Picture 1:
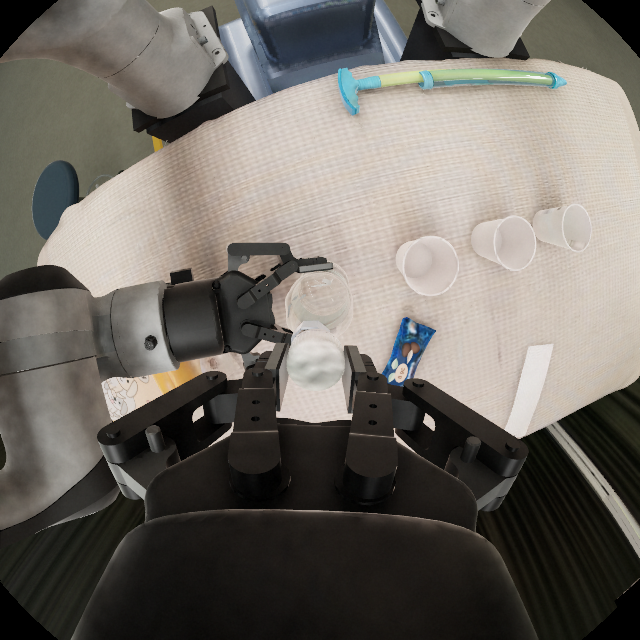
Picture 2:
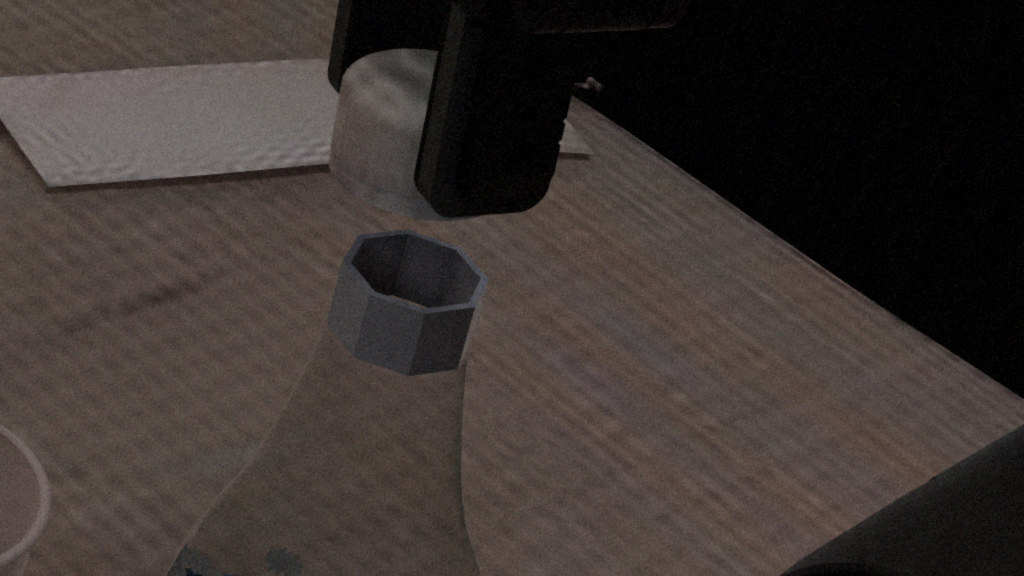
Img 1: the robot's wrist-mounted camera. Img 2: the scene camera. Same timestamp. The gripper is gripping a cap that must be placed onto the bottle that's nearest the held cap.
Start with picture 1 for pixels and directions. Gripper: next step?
Swing the cap's rear end 3° to the left and 2° away from the viewer, pivoting on its leading end. Move the cap 4.6 mm to the left and 2.3 mm away from the viewer. Then guide it straight on.
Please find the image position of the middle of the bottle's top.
(310, 345)
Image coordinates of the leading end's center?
(316, 354)
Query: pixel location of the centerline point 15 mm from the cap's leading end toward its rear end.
(315, 365)
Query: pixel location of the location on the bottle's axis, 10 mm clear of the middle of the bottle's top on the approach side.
(308, 351)
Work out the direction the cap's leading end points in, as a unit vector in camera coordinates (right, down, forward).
[0.00, -0.27, 0.96]
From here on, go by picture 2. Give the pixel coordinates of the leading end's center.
(418, 174)
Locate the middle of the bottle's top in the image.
(416, 270)
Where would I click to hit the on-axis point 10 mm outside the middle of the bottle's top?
(428, 222)
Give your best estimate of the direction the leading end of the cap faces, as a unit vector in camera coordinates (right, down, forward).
[-0.18, 0.85, 0.50]
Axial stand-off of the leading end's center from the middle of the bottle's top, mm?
16.8 mm
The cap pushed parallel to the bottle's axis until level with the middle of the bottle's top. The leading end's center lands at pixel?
(397, 255)
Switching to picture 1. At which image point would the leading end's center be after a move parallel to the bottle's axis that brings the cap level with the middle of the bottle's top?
(318, 343)
